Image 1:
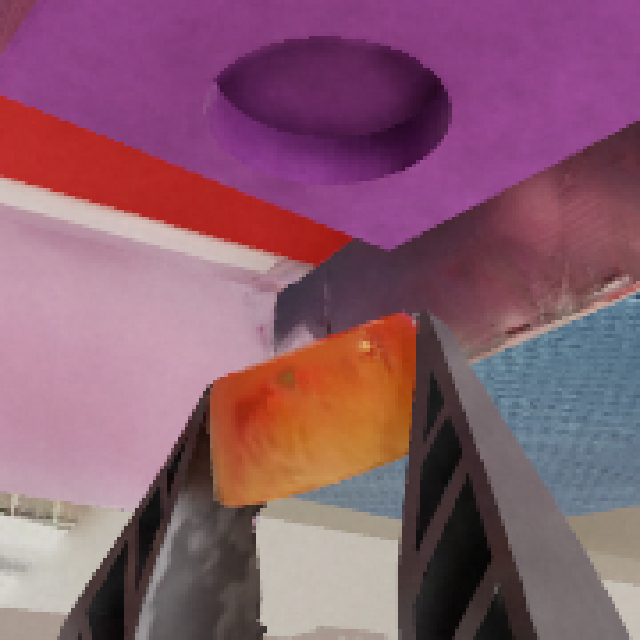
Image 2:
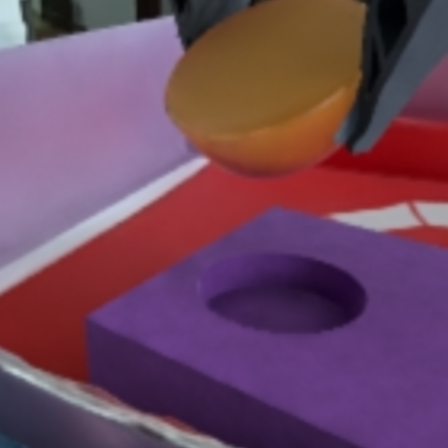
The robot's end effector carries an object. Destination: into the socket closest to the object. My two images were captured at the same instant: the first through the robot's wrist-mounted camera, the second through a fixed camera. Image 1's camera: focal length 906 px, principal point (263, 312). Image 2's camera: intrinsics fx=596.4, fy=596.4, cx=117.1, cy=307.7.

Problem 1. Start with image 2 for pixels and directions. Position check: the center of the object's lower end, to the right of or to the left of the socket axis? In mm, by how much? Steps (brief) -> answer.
Leading end at (282, 127), socket at (279, 288)
Gap along the axis ≈ 37.4 mm
Pushed straight in, it lands at (265, 285)
Its miss has a component of 14.1 px left
Scale that way ≈ 4.34 px/mm
Offset = 14.1 / 4.34 = 3.2 mm
So: 3.2 mm left

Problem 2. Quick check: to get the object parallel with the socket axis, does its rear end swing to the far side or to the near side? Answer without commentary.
Far side

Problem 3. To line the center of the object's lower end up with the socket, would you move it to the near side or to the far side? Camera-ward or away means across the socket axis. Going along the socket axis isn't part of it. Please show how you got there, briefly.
Image 2: leading end at (282, 127), socket at (279, 288)
Image 1: leading end at (307, 346), socket at (326, 119)
Let g be the gap along the axis, d the offset away from image 2's camera, and s the offset to the right in image 2
s ≈ -3.2 mm
In image 2 it looks 33.2 mm out along the axis: 0.88 g + 0.48 d + 0.01 s = 33.2
In image 1 it looks -1.4 mm across the axis (right is positive): -0.99 d + 0.17 s = -1.4
Solving: g = 37.3 mm, d = 0.9 mm
So: Near side

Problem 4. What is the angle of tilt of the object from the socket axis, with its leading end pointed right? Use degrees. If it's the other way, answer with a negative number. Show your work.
Leading end at (282, 127)
10 mm back along its center line: (271, 88)
If it were straight, that would be at (287, 76)
The difference has a component of 15.2 px left
At about 5.24 px/mm, that's 15.2 / 5.24 = 2.9 mm
Its rear end leans asin(2.9 / 10) = 17° that way, so its leading end points right
So: 17
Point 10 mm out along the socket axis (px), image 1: (324, 173)
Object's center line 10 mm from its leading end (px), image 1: (331, 411)
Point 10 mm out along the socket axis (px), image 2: (284, 250)
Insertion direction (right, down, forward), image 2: [0.04, 0.86, 0.51]
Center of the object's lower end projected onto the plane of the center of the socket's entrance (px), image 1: (317, 130)

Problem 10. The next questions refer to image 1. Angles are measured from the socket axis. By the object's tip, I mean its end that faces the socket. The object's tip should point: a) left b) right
b

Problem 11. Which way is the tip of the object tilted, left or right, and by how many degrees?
Left, 22 degrees
